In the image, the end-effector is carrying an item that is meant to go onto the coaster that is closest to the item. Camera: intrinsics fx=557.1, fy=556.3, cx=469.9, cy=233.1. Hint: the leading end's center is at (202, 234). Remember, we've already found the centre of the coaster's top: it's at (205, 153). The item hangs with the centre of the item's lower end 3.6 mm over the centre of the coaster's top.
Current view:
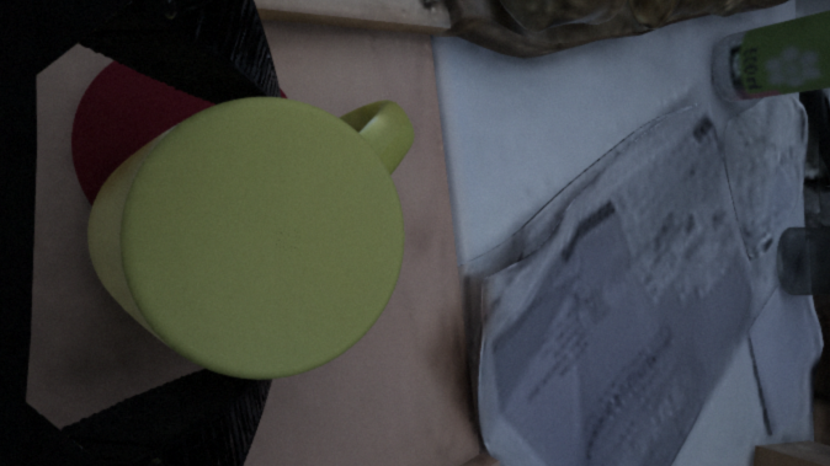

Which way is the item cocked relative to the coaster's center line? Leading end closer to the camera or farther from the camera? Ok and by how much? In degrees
Farther, 3°

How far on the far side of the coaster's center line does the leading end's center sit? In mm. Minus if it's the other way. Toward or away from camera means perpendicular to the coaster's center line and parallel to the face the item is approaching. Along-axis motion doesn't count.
-7.1
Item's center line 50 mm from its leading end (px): (238, 237)
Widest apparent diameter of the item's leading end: 208 px
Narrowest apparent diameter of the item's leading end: 190 px
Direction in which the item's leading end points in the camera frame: [-0.62, -0.02, 0.78]
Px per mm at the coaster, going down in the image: 2.4
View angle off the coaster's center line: 18°
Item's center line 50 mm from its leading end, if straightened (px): (247, 237)
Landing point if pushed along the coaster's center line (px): (199, 234)
